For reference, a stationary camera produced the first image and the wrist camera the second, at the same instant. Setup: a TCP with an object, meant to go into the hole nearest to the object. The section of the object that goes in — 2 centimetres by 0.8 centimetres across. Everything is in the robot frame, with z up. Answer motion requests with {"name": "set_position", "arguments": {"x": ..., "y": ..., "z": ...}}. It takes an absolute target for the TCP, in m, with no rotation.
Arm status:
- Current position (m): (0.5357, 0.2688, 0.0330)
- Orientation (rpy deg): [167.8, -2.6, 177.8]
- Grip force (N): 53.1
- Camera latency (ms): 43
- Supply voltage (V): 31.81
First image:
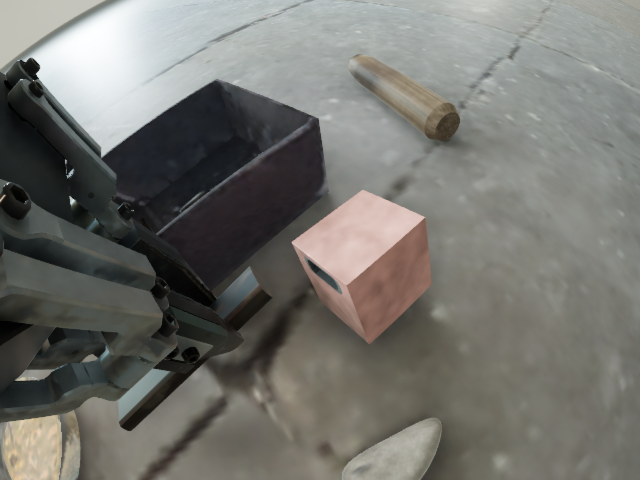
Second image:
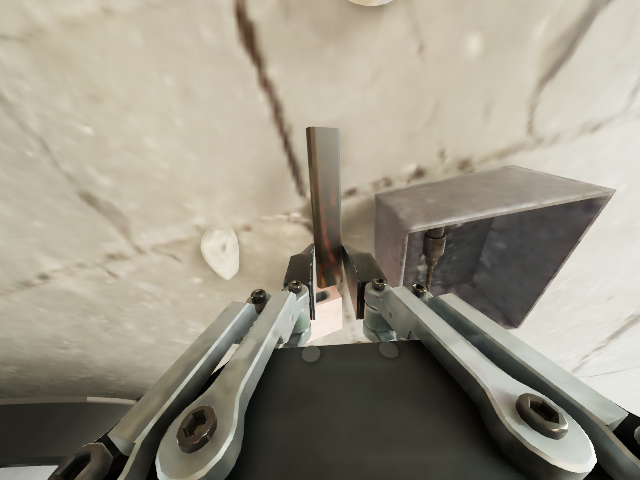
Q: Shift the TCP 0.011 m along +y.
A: {"name": "set_position", "arguments": {"x": 0.5357, "y": 0.2798, "z": 0.0330}}
